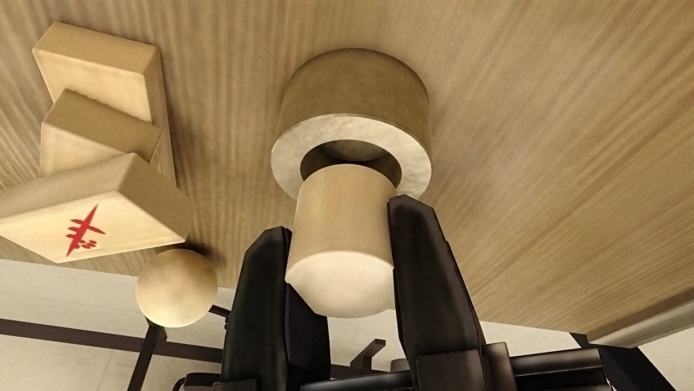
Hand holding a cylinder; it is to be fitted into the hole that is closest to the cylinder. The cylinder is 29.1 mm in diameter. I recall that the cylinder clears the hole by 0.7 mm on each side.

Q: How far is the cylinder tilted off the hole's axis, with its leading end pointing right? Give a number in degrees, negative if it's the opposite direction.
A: -2

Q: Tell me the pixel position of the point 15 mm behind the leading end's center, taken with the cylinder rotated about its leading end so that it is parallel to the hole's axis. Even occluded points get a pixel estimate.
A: (344, 246)

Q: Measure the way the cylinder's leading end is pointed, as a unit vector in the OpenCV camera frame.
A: [0.03, -0.71, 0.71]

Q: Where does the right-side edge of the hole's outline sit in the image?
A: (401, 178)

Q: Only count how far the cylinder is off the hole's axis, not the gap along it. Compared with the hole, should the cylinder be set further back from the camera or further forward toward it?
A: Further forward

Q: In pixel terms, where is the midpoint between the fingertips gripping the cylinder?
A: (345, 231)

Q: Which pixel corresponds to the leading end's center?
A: (348, 201)

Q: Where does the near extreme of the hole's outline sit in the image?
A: (353, 139)

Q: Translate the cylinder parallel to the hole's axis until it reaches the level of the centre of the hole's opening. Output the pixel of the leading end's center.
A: (349, 178)

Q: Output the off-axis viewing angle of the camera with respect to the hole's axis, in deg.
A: 52

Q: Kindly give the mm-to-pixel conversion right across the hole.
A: 3.3

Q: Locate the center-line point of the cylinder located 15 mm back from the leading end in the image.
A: (346, 241)

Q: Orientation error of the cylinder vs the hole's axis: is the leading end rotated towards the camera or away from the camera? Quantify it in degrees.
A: 10° away
